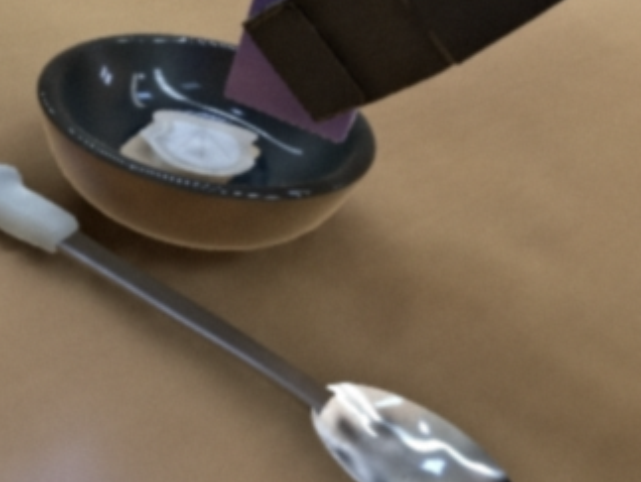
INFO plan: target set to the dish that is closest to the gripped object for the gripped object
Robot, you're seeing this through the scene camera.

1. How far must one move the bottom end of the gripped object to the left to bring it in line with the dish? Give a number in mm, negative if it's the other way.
22
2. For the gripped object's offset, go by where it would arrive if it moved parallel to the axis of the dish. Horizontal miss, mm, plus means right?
22 mm
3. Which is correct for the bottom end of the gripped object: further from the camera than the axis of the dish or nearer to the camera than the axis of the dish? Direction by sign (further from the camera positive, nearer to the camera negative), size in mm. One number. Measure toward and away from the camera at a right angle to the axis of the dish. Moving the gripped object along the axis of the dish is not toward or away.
-28
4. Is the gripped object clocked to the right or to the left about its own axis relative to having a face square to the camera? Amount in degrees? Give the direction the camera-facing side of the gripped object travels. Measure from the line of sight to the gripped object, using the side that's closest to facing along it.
Left, 6°
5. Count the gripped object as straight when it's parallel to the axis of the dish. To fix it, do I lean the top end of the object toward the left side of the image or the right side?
Left side
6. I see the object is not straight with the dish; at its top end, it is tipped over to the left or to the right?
It is tipped to the right.
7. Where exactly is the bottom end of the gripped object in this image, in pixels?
(295, 97)
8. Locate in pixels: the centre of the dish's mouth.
(208, 100)
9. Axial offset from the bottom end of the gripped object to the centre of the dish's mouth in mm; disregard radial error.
20 mm
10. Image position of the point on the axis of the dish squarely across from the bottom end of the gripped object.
(222, 35)
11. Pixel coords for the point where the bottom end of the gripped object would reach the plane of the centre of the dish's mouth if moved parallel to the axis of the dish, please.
(277, 169)
